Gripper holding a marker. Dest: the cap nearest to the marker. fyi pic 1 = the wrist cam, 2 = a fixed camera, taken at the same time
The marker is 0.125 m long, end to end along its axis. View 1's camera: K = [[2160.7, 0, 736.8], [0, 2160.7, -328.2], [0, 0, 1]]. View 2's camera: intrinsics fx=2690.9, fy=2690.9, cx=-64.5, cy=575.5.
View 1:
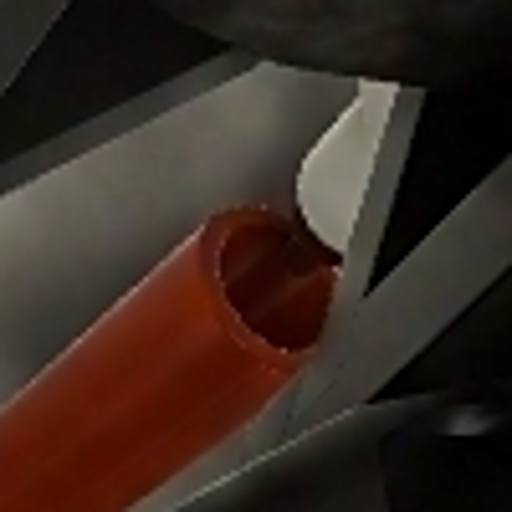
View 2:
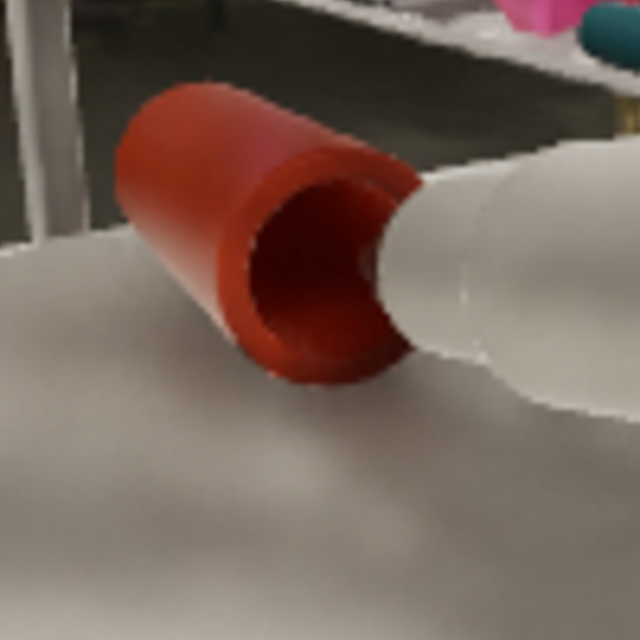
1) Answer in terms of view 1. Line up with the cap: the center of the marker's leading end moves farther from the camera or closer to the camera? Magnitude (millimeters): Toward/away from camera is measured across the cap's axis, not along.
1.6 mm farther

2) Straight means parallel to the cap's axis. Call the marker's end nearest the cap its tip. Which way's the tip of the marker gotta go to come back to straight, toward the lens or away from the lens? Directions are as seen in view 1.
Toward

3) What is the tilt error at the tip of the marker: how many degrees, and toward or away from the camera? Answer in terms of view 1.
12° away from the camera
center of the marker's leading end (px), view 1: (286, 273)
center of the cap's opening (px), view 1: (277, 285)
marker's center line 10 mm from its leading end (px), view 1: (343, 215)
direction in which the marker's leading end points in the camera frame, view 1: [-0.58, 0.63, 0.52]
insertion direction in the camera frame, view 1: [-0.71, 0.61, 0.34]
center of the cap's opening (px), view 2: (338, 270)
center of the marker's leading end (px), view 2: (364, 259)
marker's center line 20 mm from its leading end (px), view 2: (521, 271)
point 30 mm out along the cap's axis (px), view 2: (501, 388)
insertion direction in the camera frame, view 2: [-0.17, -0.33, 0.93]
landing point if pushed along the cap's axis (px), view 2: (351, 250)
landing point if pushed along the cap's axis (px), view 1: (266, 289)

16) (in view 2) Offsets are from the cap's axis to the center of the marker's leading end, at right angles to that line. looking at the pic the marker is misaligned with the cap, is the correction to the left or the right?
to the left

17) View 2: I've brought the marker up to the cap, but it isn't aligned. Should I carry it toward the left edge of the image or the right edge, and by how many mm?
The left edge, 0.9 mm
